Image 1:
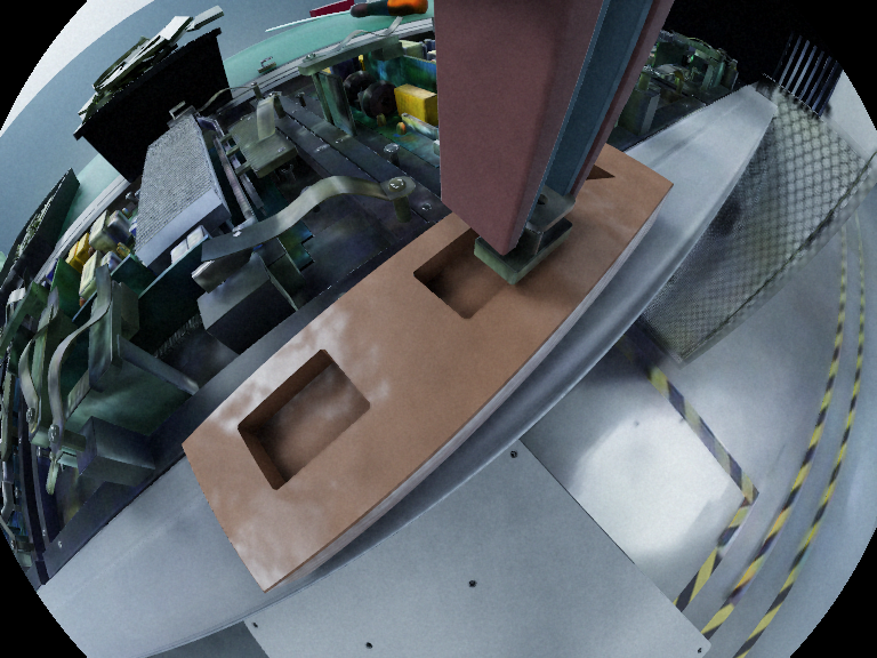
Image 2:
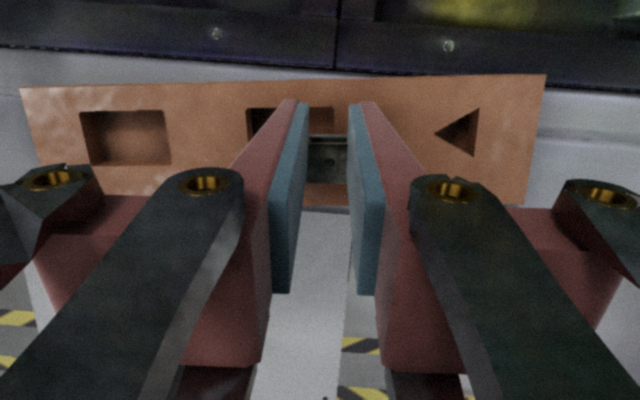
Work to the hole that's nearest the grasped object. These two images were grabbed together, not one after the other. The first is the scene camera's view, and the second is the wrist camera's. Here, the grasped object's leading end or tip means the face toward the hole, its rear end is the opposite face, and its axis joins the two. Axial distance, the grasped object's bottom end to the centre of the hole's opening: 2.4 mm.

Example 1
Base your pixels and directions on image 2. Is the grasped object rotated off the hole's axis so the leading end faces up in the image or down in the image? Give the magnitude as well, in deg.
up, 2.6 degrees
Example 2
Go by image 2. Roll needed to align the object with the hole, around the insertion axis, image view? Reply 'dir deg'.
ccw 1.6
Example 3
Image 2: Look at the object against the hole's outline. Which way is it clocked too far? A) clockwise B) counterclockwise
A
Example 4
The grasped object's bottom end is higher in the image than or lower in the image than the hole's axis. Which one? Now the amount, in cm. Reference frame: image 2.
lower, 0.5 cm
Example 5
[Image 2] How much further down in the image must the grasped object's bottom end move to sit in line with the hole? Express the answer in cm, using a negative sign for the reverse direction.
-0.5
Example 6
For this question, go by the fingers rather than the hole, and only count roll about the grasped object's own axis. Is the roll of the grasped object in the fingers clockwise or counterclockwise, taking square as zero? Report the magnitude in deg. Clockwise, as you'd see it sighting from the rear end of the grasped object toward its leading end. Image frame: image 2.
counterclockwise, 1.4 degrees
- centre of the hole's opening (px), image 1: (480, 260)
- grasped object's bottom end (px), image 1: (523, 243)
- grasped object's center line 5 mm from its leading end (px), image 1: (526, 230)
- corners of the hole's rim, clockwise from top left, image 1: (410, 274), (490, 213), (545, 249), (466, 321)
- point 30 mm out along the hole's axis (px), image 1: (481, 158)
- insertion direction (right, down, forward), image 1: [0.08, 0.45, 0.89]
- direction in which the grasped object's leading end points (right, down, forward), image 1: [0.04, 0.43, 0.90]
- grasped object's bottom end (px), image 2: (320, 153)
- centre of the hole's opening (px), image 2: (290, 136)
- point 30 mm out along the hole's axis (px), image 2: (277, 155)
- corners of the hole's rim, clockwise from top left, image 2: (245, 108), (334, 106), (334, 163), (250, 164)
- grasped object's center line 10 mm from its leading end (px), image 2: (320, 161)
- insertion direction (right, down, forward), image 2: [0.04, -0.33, 0.94]
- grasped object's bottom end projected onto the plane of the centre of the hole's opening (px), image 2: (321, 151)
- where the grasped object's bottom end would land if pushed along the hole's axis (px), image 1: (522, 250)
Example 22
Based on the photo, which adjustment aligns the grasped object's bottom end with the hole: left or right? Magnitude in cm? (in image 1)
left, 1.0 cm
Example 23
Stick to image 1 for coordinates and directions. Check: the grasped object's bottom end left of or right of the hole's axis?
right
